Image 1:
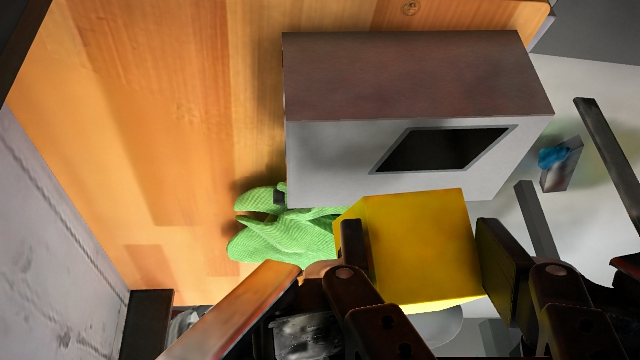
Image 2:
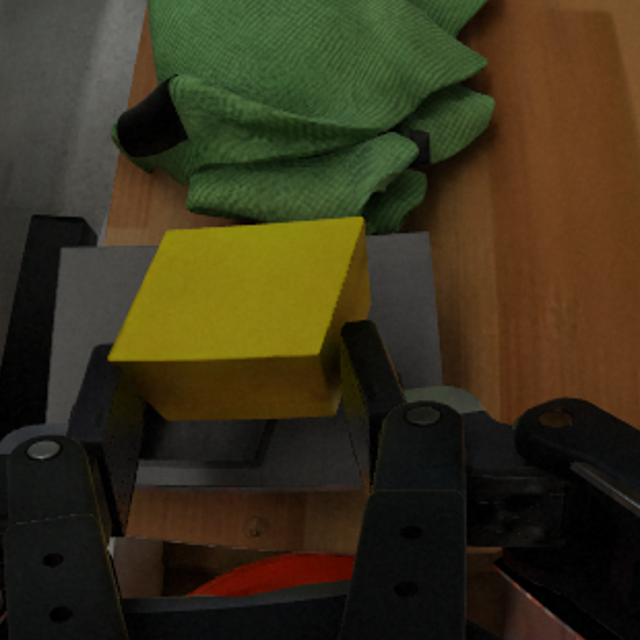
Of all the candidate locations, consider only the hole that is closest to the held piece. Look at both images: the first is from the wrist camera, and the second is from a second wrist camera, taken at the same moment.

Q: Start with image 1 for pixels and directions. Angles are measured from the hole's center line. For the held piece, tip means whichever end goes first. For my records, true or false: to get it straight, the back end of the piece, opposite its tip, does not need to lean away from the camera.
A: True
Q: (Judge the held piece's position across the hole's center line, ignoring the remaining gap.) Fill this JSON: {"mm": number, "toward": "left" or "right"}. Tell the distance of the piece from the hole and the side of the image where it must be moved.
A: {"mm": 22.7, "toward": "right"}
